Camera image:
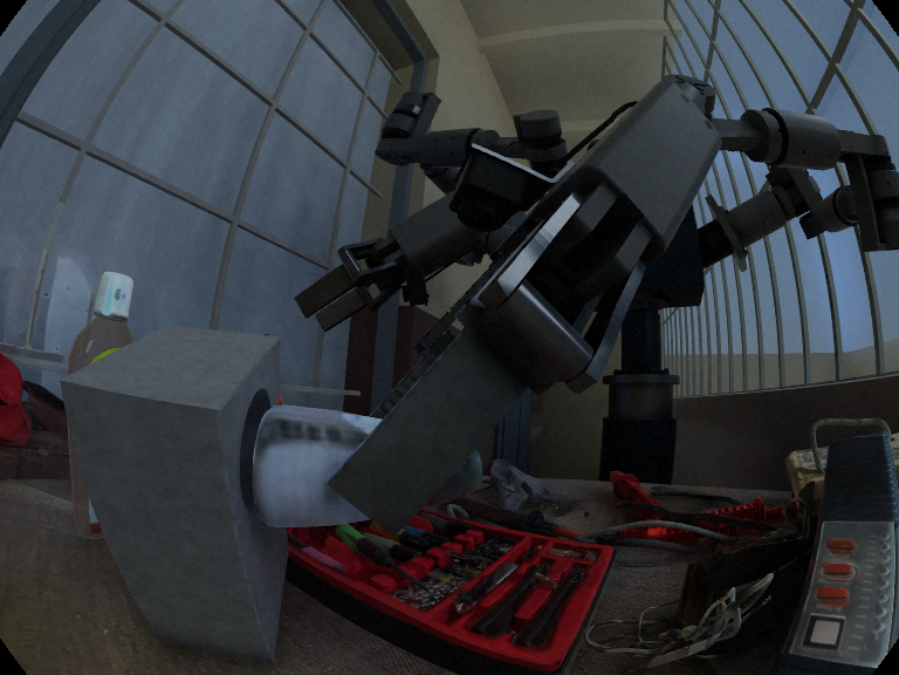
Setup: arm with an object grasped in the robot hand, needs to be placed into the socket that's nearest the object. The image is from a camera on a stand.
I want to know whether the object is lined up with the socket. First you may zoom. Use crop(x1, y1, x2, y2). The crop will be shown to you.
crop(190, 280, 560, 650)
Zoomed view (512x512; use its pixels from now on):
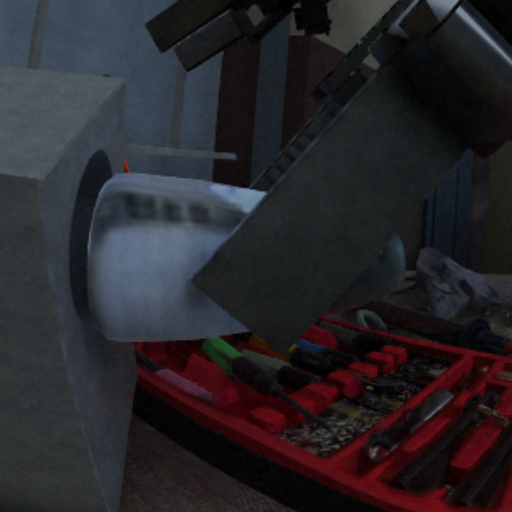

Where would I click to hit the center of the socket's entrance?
(94, 235)

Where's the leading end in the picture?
(106, 254)

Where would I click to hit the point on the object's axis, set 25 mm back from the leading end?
(207, 262)

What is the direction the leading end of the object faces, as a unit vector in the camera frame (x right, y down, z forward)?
[-0.96, -0.08, -0.25]

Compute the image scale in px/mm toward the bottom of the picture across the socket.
4.1

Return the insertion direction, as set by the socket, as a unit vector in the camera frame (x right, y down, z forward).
[-0.96, -0.10, -0.25]

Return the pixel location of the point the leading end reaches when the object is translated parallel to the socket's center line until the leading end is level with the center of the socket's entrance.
(94, 252)

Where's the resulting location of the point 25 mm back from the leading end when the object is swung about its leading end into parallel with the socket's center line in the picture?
(207, 264)

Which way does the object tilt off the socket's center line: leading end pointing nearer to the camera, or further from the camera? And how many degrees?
0 deg

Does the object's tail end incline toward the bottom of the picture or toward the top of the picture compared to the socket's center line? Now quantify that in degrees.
1 deg up

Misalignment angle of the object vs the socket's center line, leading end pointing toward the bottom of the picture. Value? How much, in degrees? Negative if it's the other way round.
1
